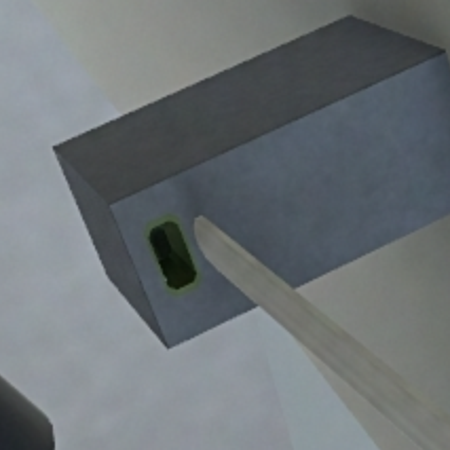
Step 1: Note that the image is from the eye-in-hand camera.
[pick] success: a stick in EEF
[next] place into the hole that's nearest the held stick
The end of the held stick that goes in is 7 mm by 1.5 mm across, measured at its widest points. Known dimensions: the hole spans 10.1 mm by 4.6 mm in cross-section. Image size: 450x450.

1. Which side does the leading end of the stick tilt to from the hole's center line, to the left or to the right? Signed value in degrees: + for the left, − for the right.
1
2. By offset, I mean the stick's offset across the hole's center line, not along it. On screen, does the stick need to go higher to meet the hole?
No
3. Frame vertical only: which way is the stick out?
Toward the top
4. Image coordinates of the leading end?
(200, 234)
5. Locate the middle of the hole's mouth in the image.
(173, 255)
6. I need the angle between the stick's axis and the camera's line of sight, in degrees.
24
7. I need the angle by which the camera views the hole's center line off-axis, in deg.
24
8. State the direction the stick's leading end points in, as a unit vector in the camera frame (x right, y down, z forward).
[-0.36, -0.32, 0.88]
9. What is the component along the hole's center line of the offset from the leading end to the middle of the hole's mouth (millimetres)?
5
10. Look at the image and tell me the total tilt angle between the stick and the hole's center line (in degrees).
1
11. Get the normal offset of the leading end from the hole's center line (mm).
5
